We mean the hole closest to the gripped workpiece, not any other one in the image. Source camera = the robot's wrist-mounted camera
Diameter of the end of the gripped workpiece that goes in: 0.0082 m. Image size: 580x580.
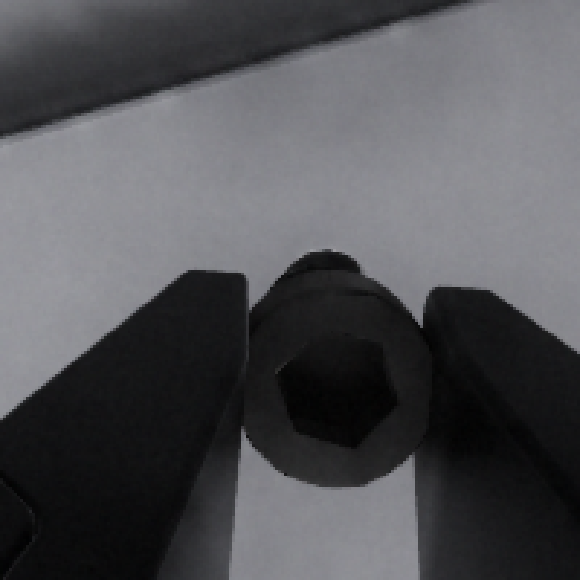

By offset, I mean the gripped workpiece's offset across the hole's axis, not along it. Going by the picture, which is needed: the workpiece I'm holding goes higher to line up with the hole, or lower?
lower

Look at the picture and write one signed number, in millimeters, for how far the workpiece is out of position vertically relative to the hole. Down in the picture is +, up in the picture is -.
-1 mm

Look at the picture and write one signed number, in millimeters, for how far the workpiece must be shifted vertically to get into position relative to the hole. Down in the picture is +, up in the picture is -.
+1 mm

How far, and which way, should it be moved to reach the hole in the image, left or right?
2 mm right

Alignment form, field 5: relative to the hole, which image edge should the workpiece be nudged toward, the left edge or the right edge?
Right edge

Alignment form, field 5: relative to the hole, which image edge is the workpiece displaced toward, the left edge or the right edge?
Left edge
